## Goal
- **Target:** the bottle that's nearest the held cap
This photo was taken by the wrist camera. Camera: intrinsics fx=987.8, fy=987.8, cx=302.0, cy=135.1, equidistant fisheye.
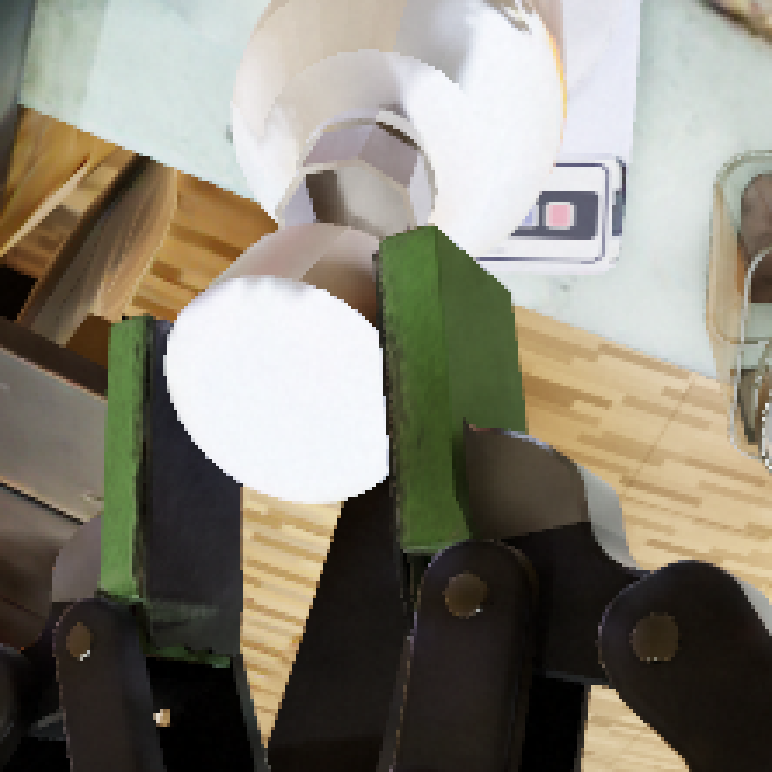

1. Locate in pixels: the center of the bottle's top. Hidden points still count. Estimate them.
(347, 226)
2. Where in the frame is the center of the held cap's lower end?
(331, 331)
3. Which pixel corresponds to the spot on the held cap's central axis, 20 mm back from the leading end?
(277, 402)
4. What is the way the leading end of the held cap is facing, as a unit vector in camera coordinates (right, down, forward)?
[0.36, -0.27, 0.89]
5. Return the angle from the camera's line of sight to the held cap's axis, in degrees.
33.5°
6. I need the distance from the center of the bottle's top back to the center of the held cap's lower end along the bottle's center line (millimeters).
42.8 mm
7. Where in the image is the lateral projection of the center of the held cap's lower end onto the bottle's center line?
(292, 358)
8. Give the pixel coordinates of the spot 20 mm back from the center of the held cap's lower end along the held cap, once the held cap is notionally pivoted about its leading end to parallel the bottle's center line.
(299, 417)
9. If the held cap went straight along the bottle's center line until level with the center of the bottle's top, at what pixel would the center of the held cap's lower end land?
(379, 202)
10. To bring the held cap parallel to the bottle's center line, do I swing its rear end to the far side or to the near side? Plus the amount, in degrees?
Far side, 2.3°
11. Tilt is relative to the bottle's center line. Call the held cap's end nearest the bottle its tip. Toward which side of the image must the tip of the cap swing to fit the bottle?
Left
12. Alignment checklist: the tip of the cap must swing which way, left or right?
left
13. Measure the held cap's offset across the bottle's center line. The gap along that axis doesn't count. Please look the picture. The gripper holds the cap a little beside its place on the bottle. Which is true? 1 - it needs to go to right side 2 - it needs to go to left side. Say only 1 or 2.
2
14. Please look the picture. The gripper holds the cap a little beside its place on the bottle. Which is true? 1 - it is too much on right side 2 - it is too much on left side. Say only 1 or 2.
1
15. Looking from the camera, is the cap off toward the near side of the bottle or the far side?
Near side
